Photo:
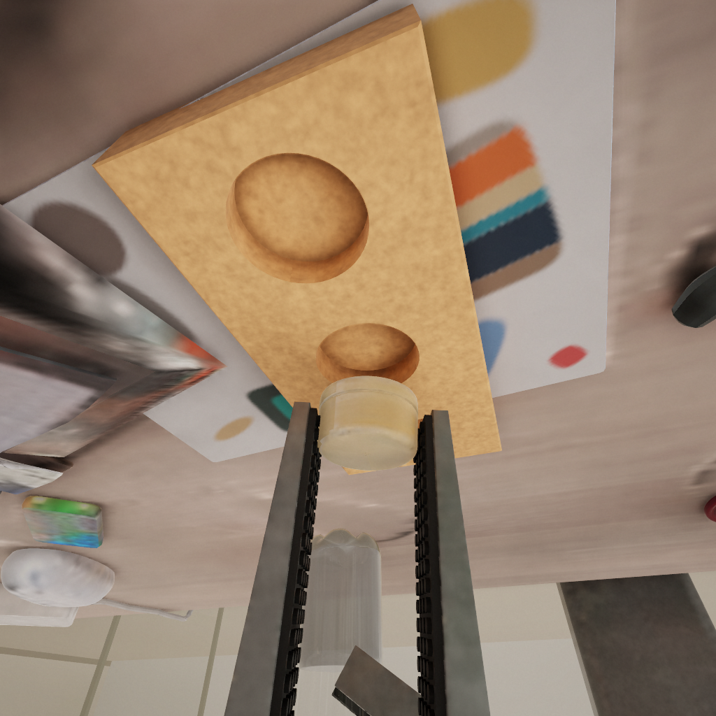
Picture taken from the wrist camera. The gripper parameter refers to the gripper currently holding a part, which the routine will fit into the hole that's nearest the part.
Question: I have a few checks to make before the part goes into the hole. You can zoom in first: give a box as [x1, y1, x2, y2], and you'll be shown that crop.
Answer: [250, 270, 470, 490]
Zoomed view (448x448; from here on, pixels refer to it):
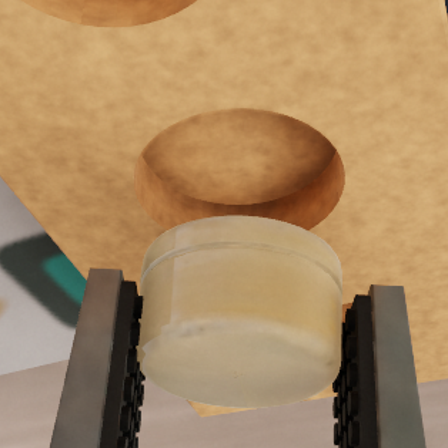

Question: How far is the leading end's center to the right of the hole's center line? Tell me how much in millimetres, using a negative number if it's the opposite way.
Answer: +0.2

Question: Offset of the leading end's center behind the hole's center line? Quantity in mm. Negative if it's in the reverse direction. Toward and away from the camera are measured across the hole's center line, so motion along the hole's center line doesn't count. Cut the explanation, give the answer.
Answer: 0.0

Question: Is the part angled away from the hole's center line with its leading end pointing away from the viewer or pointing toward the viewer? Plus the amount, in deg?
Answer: 5.5° toward

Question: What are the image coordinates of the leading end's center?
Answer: [241, 268]

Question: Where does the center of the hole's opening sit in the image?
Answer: [239, 184]

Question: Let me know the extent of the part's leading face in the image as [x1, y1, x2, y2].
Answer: [143, 213, 341, 313]

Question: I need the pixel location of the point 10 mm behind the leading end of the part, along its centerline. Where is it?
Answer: [239, 327]

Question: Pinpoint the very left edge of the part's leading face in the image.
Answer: [143, 265]

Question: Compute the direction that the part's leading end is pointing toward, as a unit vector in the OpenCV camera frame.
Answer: [0.05, -0.81, 0.59]

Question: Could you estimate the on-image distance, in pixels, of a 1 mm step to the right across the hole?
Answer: 6.0

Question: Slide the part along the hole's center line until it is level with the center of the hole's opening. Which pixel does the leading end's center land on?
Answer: [240, 184]

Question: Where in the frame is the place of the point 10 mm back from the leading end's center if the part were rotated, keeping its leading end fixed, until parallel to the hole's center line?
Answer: [242, 324]
